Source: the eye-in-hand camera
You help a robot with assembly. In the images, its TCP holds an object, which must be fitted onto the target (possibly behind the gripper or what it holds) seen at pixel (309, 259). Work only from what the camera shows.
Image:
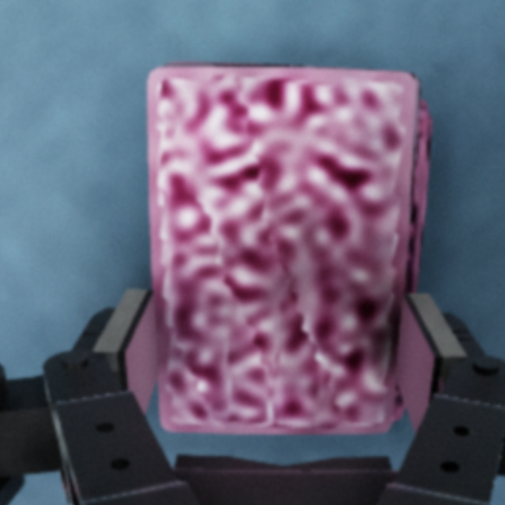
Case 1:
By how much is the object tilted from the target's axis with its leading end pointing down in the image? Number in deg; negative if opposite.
-9

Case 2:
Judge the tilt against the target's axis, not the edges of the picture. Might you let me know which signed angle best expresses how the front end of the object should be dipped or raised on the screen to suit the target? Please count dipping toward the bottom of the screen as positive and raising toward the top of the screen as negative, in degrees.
+9°

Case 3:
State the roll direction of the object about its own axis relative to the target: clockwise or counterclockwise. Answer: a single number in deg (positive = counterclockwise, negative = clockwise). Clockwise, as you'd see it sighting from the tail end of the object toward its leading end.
1

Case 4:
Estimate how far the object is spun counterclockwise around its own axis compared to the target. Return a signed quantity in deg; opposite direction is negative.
1

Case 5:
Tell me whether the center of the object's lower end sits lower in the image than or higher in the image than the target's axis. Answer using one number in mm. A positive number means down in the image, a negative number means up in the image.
-2.9

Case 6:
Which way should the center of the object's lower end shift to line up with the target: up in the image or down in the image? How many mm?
Down, 2.9 mm
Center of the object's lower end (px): (283, 257)
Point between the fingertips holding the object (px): (278, 332)
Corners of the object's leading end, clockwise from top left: (161, 60), (421, 72), (387, 422), (163, 415)
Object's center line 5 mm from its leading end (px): (283, 263)
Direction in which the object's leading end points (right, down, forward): [-0.02, -0.24, 0.97]
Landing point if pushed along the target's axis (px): (282, 248)
